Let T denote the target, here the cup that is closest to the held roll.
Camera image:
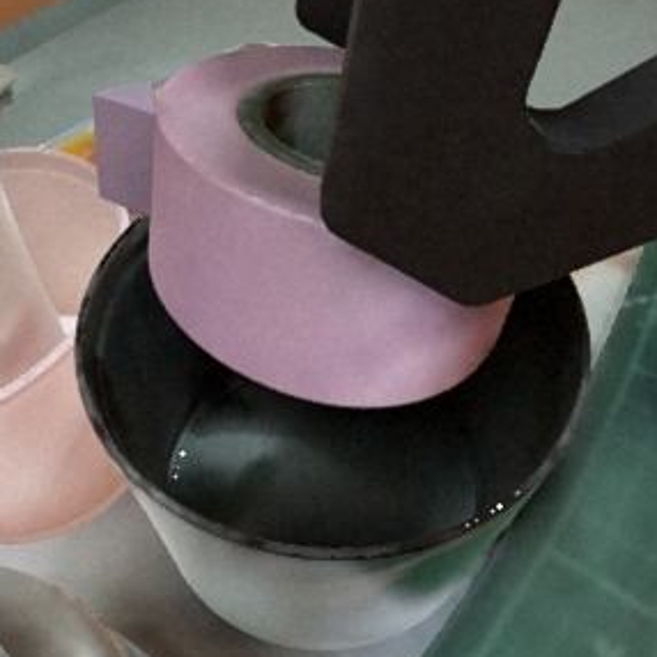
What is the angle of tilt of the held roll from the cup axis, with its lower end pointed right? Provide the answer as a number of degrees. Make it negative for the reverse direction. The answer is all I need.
-10

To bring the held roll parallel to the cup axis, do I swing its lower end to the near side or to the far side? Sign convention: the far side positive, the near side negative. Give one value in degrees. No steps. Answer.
8

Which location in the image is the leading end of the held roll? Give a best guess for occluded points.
[332, 265]

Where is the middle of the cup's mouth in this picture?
[333, 300]

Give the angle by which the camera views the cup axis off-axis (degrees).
42

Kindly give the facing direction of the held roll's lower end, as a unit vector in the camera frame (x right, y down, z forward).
[-0.01, 0.71, 0.70]

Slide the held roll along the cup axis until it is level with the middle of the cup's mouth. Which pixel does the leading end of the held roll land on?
[332, 301]
